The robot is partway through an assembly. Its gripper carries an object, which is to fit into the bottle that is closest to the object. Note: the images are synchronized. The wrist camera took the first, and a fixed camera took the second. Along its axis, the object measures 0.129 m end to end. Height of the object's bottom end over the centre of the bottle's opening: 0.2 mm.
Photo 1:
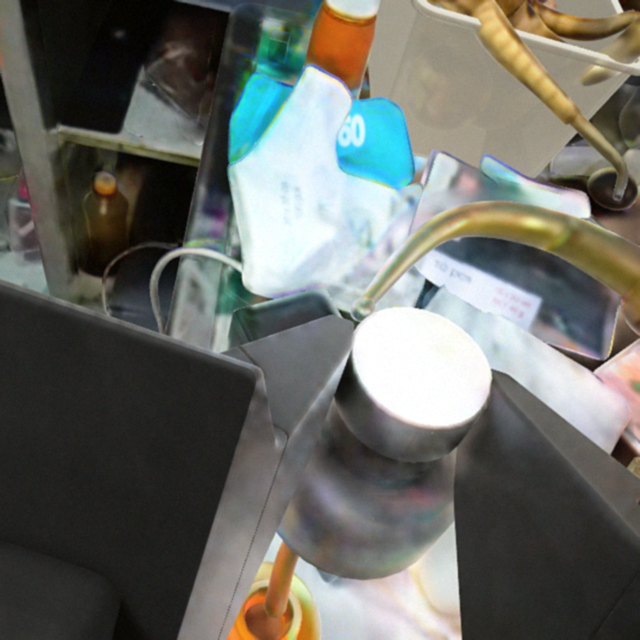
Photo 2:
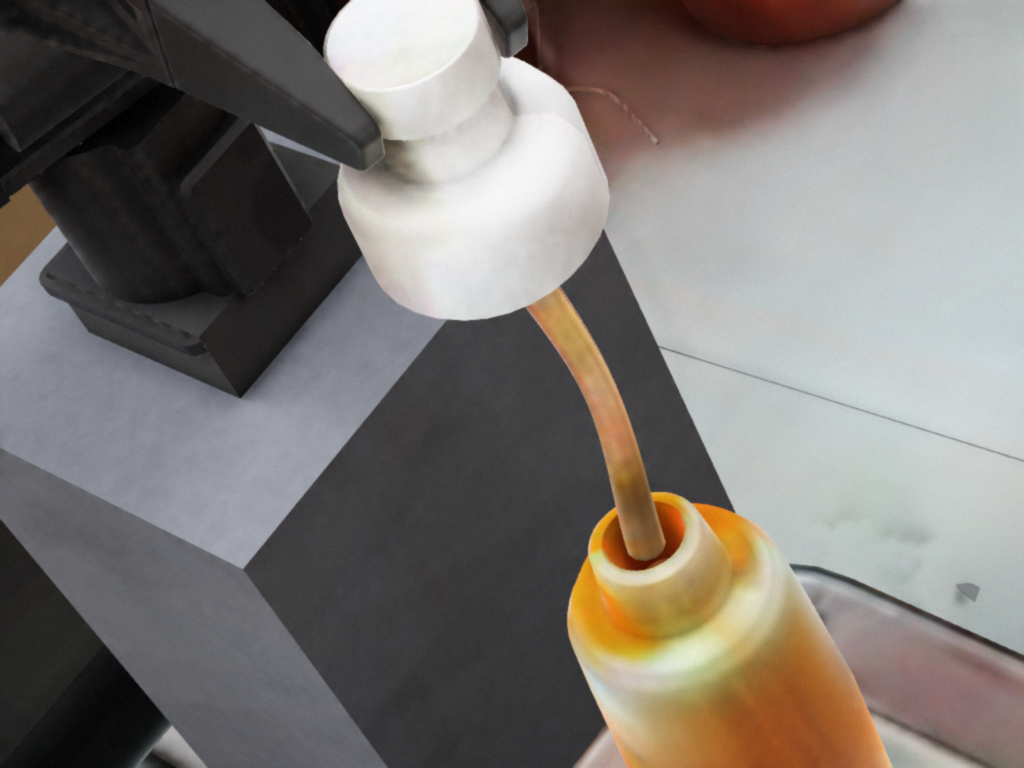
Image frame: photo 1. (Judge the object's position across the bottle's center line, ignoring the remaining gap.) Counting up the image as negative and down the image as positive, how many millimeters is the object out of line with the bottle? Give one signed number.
-2 mm
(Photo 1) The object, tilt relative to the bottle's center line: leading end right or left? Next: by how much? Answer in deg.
0.5° left
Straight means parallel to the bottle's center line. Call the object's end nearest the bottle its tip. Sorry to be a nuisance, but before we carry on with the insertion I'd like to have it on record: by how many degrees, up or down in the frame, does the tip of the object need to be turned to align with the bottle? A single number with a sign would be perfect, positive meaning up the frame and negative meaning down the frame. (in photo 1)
+4.4°
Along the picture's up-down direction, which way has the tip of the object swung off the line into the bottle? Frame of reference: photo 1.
Downward
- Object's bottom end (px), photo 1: [274, 606]
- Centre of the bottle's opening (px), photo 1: [268, 613]
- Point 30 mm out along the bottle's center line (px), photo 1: [285, 590]
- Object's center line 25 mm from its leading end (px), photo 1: [289, 579]
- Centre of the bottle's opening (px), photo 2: [643, 536]
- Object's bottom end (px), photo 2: [647, 547]
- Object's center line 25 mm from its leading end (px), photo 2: [610, 466]
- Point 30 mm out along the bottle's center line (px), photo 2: [590, 432]
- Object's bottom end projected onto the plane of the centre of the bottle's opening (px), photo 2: [647, 547]
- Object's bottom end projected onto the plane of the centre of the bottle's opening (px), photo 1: [274, 606]
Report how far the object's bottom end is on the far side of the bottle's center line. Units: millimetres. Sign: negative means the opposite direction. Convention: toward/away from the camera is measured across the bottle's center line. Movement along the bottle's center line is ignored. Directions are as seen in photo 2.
-3
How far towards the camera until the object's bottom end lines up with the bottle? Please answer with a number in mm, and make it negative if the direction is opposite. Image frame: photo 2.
-3
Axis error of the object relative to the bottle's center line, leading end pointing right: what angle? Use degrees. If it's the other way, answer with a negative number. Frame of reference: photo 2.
-1.9
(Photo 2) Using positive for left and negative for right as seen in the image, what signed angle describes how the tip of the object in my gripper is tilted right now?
1.9°
